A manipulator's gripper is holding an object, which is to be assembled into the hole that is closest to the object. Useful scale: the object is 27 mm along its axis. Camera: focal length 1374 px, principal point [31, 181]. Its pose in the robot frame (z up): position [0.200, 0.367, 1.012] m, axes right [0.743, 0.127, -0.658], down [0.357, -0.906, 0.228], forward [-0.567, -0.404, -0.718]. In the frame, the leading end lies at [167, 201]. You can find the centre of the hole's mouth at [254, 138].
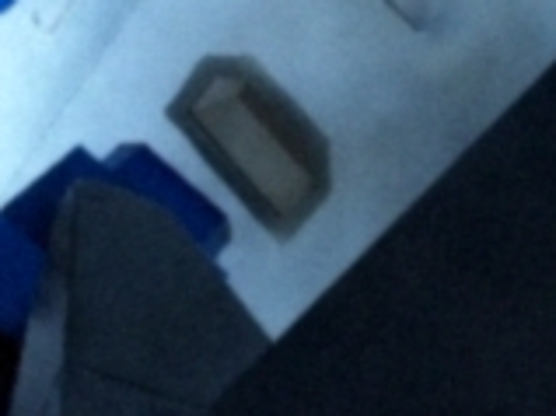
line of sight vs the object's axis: 37 degrees
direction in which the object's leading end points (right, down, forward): [0.50, -0.42, 0.76]
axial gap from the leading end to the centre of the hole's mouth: 21.2 mm
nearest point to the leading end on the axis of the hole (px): [152, 177]
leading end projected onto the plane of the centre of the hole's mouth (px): [268, 160]

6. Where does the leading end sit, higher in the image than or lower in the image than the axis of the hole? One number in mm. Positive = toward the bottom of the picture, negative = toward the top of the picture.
3.1

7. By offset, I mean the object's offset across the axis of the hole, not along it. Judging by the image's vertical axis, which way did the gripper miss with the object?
Down

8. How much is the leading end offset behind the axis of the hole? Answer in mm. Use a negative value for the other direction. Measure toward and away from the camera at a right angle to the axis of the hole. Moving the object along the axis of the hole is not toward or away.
-0.8

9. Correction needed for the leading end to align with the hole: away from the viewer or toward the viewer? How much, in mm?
away, 0.8 mm

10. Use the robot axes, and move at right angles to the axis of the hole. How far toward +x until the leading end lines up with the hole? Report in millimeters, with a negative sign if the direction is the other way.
-2.6

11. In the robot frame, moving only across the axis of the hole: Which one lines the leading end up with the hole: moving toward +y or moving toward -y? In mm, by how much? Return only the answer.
+y, 1.9 mm

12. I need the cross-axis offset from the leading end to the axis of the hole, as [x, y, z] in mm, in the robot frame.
[-2.6, 1.9, 0.0]

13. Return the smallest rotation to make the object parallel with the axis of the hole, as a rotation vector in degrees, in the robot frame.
[-8, -12, 0]

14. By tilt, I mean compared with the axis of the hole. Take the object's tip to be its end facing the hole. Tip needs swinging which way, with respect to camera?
Toward the camera.

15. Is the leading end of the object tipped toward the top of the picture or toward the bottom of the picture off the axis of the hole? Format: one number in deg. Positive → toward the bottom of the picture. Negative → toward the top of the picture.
-13

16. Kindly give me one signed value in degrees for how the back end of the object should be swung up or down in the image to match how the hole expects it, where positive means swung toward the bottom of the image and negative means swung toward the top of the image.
-13°
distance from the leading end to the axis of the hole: 3.2 mm
